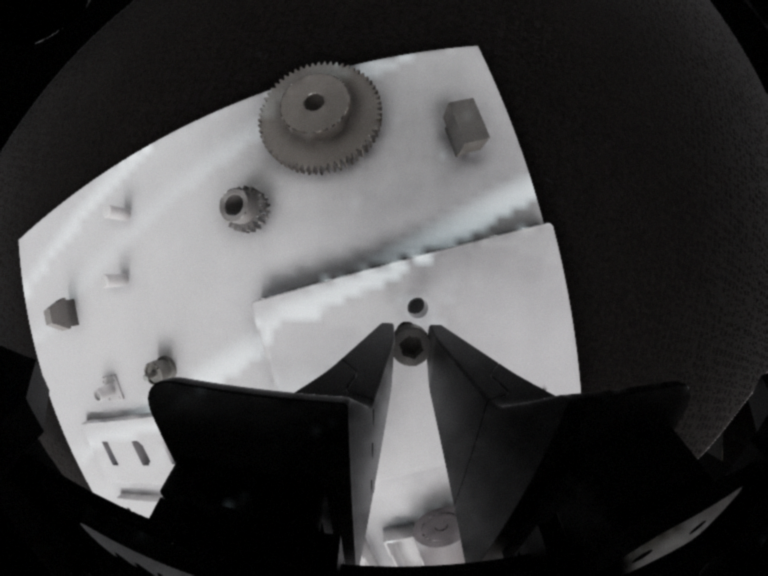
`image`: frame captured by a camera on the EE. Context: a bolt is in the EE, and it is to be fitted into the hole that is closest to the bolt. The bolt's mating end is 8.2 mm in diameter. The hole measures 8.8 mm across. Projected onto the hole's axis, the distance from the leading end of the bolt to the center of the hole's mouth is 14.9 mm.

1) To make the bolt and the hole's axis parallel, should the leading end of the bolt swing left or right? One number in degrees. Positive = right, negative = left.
-1
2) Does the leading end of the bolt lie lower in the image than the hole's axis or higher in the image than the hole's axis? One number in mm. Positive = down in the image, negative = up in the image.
8
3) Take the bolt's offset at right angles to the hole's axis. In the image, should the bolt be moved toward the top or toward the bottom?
Top
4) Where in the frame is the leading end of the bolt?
[406, 331]
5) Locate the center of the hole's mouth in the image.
[417, 307]
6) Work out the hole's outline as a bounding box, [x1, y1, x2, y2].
[407, 297, 427, 317]
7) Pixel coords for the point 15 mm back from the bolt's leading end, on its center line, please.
[408, 338]
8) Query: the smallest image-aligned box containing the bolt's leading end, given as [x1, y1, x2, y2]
[396, 321, 416, 341]
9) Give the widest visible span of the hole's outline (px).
20
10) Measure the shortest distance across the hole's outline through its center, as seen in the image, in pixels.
20
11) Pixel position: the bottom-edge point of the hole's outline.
[417, 317]
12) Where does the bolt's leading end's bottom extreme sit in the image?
[406, 341]
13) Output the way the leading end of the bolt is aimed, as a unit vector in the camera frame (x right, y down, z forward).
[0.01, -0.04, 1.00]
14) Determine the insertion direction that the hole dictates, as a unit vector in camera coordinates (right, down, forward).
[0.00, -0.06, 1.00]
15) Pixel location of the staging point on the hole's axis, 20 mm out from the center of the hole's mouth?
[423, 313]
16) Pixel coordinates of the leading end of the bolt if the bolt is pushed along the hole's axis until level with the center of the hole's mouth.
[403, 325]
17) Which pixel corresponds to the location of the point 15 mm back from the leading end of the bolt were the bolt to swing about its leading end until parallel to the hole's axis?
[409, 339]
